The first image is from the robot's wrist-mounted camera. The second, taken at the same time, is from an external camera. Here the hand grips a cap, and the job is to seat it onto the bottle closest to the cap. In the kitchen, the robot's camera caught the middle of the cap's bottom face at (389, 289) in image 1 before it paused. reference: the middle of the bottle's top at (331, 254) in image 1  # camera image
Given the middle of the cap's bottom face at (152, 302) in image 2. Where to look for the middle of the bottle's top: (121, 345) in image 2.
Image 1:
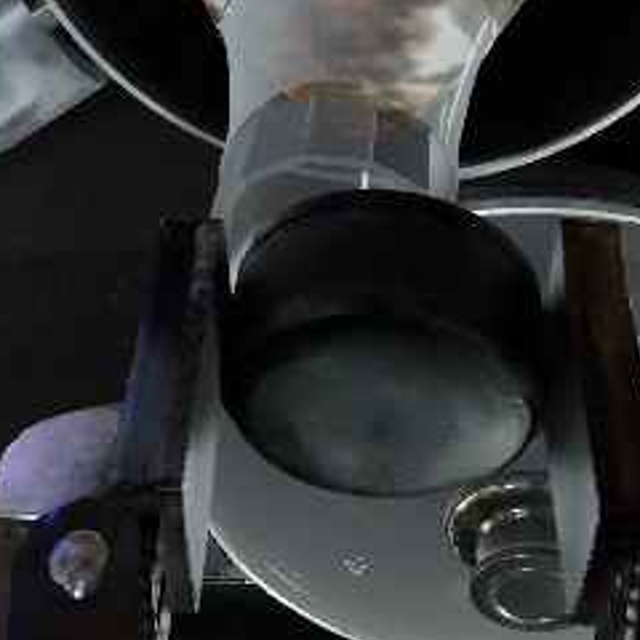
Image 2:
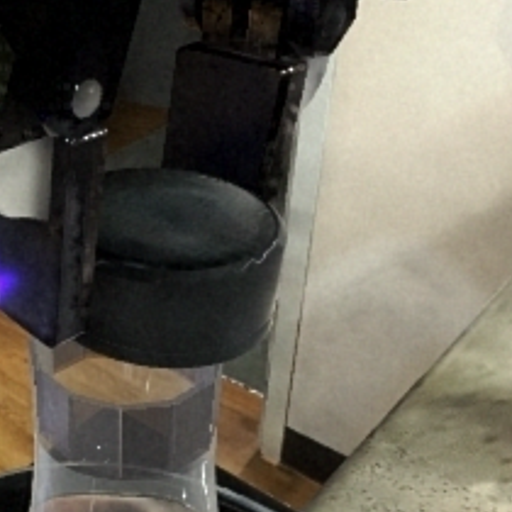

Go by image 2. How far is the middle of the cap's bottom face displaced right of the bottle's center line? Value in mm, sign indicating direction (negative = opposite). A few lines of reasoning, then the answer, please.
Leading end at (152, 302), bottle at (121, 345)
Gap along the axis ≈ 6.0 mm
Pushed straight on, it lands at (152, 328)
Its miss has a component of 30.4 px right
Scale that way ≈ 5.6 px/mm
Offset = 30.4 / 5.6 = 5.4 mm
Answer: 5.4
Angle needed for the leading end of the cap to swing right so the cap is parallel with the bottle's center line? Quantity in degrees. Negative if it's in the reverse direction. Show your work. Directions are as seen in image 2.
Leading end at (152, 302)
10 mm back along its center line: (157, 257)
If it were straight, that would be at (154, 256)
The difference has a component of 3.4 px right
At about 5.92 px/mm, that's 3.4 / 5.92 = 0.6 mm
Its rear end leans asin(0.6 / 10) = 3° that way, so its leading end points left
Answer: 3
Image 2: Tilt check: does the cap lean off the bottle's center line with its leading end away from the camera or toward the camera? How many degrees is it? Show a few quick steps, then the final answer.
Leading end at (152, 302)
10 mm back along its center line: (157, 257)
If it were straight, that would be at (154, 256)
The difference has a component of 1.0 px toward the camera
At about 2.84 px/mm, that's 1.0 / 2.84 = 0.4 mm
Its rear end leans asin(0.4 / 10) = 2° that way, so its leading end points away from the camera
Answer: away, 2 deg
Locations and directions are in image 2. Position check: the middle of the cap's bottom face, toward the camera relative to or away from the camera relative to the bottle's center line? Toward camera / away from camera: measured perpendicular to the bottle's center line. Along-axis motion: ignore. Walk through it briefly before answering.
Image 2: leading end at (152, 302), bottle at (121, 345)
Image 1: leading end at (389, 289), bottle at (331, 254)
Let g be the gap along the axis, d the offset away from image 2's camera, and s the offset to the right in image 2
s ≈ 5.4 mm
In image 2 it looks 8.3 mm out along the axis: 0.79 g + 0.61 d - 0.02 s = 8.3
In image 1 it looks 3.5 mm out along the axis: 0.68 g - 0.54 d + 0.49 s = 3.5
Solving: g = 6.0 mm, d = 6.0 mm
Answer: away
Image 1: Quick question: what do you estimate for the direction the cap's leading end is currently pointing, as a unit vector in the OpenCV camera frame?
[0.06, -0.59, 0.81]
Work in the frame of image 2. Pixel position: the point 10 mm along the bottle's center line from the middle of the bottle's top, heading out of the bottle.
(121, 301)
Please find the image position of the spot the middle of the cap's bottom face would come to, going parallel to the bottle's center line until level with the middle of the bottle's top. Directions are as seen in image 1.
(390, 257)
